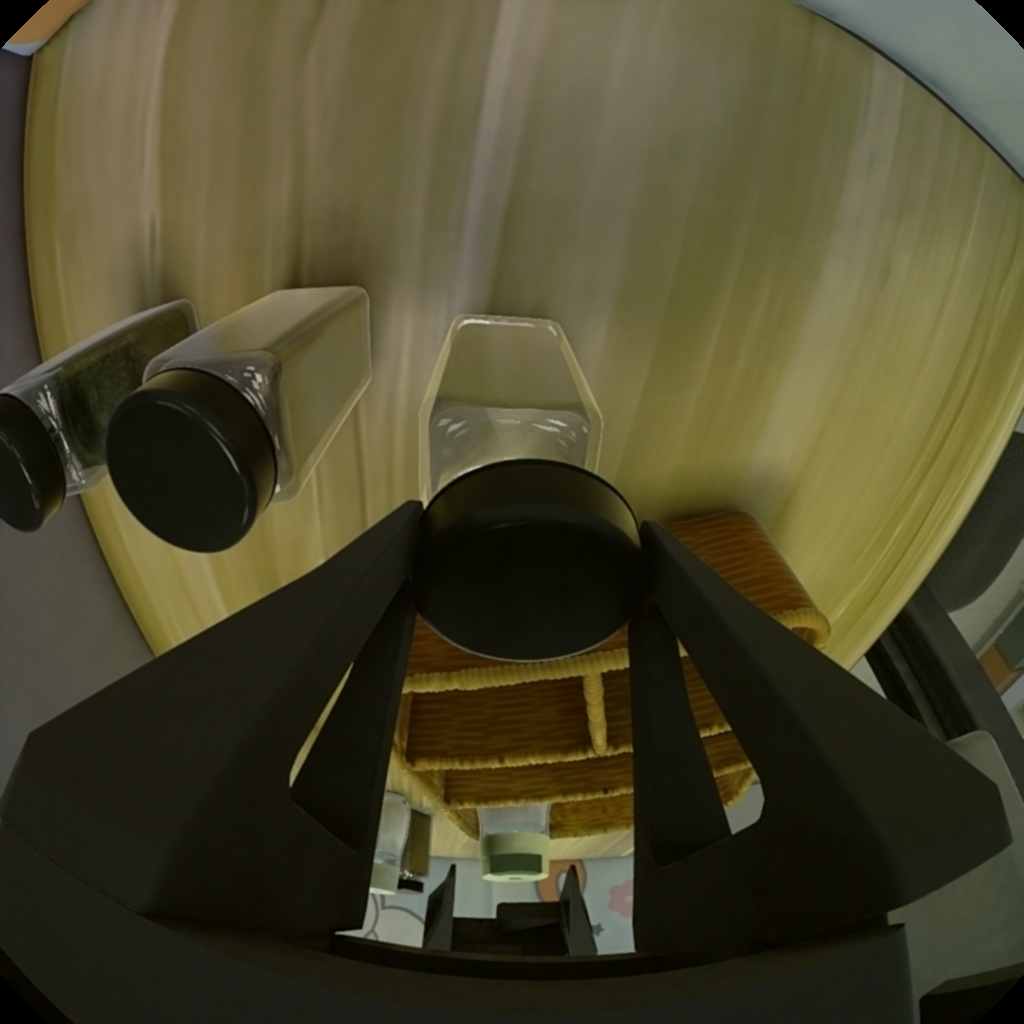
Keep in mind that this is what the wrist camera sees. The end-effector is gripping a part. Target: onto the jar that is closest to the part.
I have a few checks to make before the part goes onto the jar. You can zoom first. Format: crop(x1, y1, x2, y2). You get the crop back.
crop(230, 310, 680, 760)
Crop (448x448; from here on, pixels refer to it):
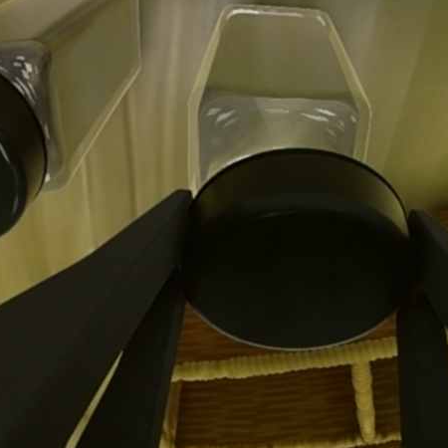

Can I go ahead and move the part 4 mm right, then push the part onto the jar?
Not yet. That move goes the wrong way. Tilt the part's rear end 5° toward the camera, pivoting on its leading end. Move the part 4 mm left. Then slide it straight on.

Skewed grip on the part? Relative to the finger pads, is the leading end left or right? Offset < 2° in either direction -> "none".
left

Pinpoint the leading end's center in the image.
[296, 238]

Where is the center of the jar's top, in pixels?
[276, 225]

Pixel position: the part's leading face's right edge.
[405, 234]

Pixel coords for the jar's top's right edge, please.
[368, 222]

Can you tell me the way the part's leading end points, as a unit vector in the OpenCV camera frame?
[0.00, -0.66, 0.75]

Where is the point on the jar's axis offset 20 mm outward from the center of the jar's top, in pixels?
[277, 299]

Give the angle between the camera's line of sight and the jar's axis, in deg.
39°

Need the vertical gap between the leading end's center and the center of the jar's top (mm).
4 mm

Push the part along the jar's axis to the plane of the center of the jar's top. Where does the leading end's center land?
[295, 223]
